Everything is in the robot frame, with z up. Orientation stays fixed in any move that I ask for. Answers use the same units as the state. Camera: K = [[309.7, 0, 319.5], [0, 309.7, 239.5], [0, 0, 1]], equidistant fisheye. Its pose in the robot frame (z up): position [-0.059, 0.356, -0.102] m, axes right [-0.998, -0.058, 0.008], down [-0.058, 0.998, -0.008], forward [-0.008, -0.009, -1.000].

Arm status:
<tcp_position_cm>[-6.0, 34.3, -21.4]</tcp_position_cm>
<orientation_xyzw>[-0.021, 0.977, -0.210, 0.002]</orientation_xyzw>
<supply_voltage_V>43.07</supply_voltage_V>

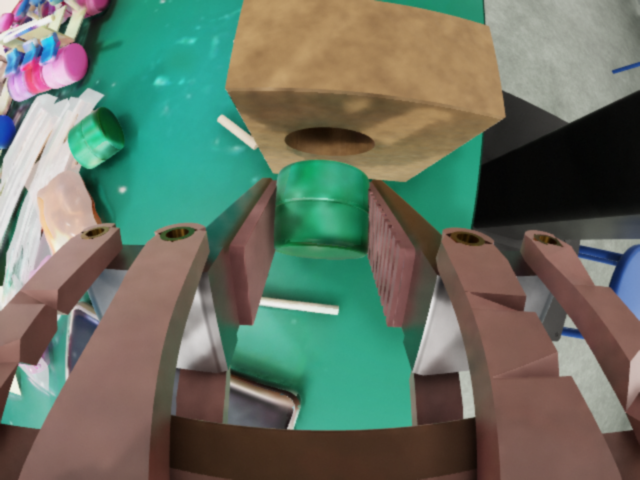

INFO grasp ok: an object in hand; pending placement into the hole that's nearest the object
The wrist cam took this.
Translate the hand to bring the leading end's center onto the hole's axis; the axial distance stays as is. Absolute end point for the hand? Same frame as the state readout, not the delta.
[-6.2, 34.3, -22.0]
